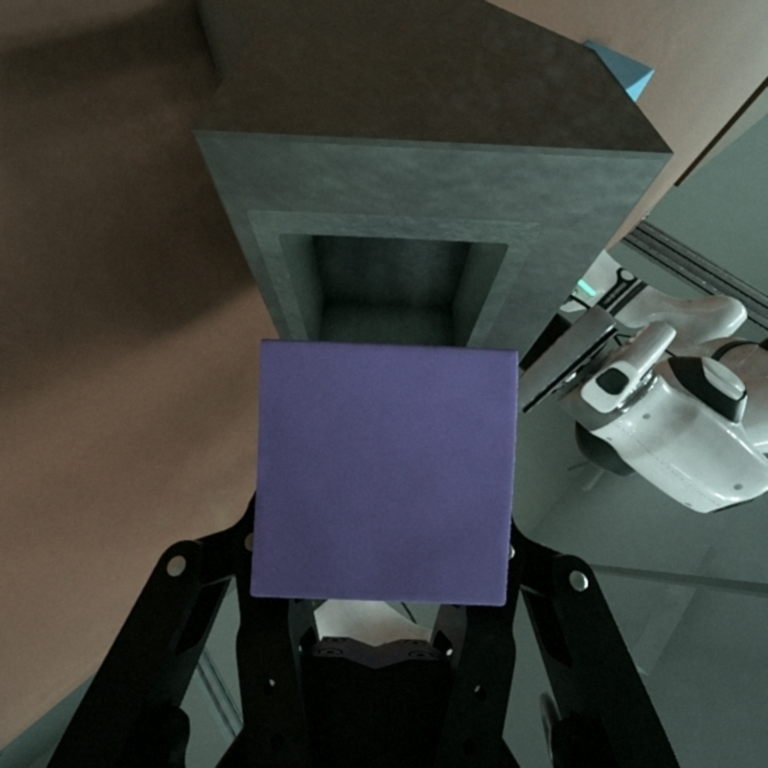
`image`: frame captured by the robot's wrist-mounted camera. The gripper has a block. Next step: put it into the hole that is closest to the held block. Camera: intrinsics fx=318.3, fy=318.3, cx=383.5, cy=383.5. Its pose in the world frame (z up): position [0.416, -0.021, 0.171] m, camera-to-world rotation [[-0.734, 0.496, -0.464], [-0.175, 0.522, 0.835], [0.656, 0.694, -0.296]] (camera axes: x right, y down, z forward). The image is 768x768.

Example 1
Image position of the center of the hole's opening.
(389, 316)
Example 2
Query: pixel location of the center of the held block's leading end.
(387, 356)
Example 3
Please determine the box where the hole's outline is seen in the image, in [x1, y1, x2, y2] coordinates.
[276, 232, 510, 367]
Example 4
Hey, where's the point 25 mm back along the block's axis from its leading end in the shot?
(384, 433)
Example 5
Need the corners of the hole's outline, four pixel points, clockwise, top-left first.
(276, 232), (510, 243), (456, 367), (314, 361)
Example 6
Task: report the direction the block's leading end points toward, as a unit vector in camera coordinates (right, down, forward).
[0.04, -1.00, 0.01]
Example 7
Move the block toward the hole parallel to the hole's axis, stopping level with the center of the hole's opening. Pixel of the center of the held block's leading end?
(388, 316)
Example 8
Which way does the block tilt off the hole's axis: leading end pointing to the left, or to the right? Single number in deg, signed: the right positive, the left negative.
0.5
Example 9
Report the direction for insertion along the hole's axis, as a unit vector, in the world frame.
[-0.68, -0.06, -0.73]
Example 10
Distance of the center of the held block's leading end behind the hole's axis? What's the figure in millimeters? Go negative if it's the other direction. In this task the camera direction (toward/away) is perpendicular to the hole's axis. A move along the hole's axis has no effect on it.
-0.2
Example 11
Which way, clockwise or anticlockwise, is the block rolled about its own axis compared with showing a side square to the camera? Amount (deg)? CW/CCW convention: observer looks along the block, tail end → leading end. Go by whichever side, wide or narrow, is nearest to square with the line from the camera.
clockwise, 0.8°
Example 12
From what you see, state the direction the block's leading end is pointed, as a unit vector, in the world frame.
[-0.53, -0.52, -0.67]
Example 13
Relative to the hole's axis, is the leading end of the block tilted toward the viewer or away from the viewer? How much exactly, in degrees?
toward, 28.1°
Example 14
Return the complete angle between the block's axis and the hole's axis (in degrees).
28.1°
